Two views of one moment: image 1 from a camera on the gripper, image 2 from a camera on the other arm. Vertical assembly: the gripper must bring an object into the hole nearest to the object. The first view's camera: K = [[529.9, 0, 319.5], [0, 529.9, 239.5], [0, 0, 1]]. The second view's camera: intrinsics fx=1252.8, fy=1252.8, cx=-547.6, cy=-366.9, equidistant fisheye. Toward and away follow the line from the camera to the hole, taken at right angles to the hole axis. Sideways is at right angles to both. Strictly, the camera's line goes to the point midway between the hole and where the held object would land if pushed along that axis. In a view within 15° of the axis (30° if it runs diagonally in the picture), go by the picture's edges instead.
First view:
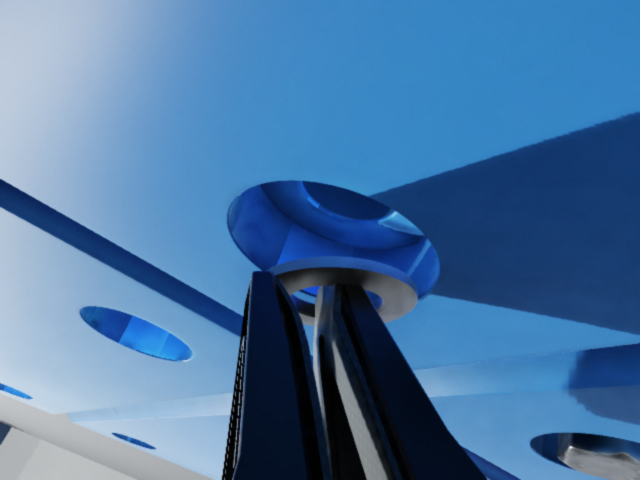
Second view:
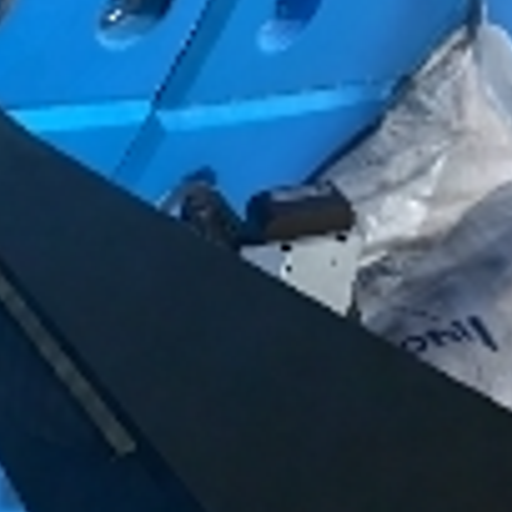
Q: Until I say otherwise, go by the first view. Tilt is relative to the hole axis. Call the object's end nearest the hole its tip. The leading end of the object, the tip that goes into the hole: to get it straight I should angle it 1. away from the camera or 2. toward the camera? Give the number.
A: 1
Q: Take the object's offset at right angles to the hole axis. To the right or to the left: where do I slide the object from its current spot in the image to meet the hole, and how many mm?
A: To the left, 3 mm
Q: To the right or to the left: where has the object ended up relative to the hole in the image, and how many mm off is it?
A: To the right, 3 mm
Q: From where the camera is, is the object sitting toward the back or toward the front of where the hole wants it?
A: back
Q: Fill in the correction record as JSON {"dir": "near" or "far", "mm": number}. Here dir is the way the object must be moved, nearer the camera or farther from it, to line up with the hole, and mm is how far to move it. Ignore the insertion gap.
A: {"dir": "near", "mm": 4}
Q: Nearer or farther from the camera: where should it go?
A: nearer
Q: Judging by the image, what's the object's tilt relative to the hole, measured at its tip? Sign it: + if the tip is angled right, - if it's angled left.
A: -14.0°
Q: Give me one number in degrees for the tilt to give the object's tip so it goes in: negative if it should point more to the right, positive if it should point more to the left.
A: -14.0°
